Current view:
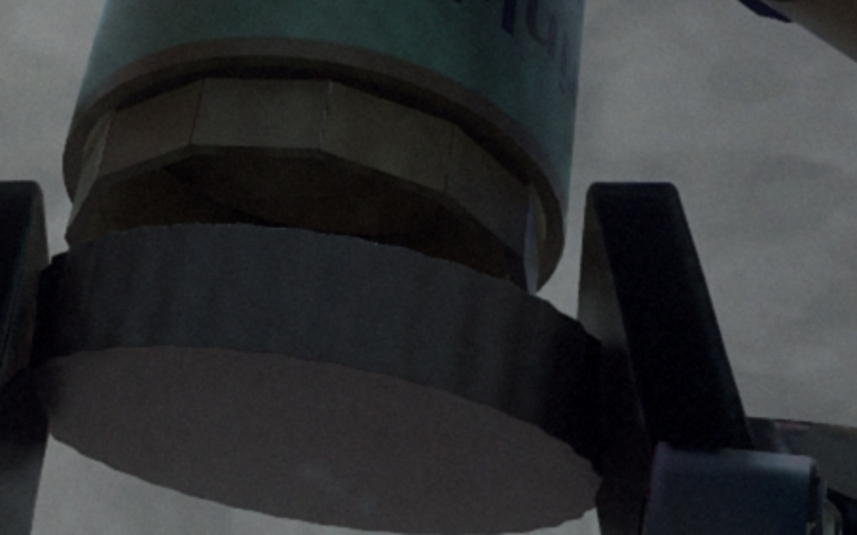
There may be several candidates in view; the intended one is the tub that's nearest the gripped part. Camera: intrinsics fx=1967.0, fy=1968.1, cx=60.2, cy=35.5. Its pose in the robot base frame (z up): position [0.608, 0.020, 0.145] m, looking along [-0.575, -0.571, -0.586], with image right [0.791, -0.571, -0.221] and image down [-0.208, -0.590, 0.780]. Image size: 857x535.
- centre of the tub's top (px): x=295, y=282
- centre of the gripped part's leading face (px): x=318, y=338
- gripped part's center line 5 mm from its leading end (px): x=309, y=394
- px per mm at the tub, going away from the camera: 5.6
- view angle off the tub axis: 60°
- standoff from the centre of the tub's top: 9 mm
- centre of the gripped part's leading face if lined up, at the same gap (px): x=279, y=371
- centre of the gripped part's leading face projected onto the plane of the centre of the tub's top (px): x=333, y=247
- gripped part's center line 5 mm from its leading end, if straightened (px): x=309, y=390
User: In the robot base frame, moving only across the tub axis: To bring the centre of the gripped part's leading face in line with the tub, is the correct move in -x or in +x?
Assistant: -x
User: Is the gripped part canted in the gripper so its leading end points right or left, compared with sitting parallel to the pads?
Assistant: right
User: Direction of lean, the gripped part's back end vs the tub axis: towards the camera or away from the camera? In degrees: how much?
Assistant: away, 10°
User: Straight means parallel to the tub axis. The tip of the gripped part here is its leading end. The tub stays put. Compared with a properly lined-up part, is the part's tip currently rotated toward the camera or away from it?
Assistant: The tip is rotated 10° toward the camera.
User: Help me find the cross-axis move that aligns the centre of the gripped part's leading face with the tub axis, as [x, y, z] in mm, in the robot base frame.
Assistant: [-6.4, -4.2, 0.0]
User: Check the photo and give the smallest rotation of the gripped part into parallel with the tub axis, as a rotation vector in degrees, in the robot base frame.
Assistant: [-9, 5, 0]
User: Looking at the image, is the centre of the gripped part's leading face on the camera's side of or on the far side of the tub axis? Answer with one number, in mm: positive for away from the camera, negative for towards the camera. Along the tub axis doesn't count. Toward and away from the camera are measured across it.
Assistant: -7
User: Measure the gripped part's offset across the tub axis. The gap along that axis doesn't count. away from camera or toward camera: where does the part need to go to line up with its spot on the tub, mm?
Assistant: away from camera, 7 mm
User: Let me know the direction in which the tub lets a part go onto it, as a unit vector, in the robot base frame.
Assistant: [0.00, 0.00, -1.00]
